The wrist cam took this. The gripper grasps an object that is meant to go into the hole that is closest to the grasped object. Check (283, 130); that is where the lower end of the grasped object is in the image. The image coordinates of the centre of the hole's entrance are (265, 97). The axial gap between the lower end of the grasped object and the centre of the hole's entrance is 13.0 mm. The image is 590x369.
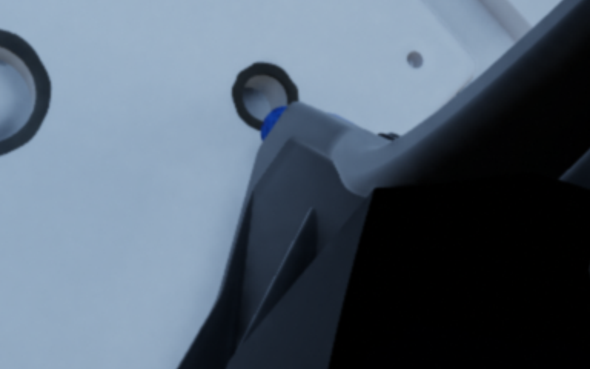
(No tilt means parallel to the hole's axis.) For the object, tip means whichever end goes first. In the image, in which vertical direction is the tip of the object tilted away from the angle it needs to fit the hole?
Up
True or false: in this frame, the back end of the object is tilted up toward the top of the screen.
False
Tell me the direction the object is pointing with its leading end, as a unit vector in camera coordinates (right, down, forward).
[-0.22, -0.09, 0.97]
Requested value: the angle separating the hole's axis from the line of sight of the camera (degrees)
24
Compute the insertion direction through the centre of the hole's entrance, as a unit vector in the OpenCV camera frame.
[-0.31, 0.29, 0.91]
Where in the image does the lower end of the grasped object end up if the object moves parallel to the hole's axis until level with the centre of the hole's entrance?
(258, 145)
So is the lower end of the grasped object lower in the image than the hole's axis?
Yes
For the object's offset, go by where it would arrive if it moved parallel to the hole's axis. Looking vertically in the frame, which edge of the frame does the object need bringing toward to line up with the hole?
The top edge
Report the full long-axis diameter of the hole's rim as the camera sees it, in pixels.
49
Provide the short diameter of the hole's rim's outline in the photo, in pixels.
44
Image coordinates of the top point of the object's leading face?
(286, 105)
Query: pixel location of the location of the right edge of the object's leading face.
(307, 132)
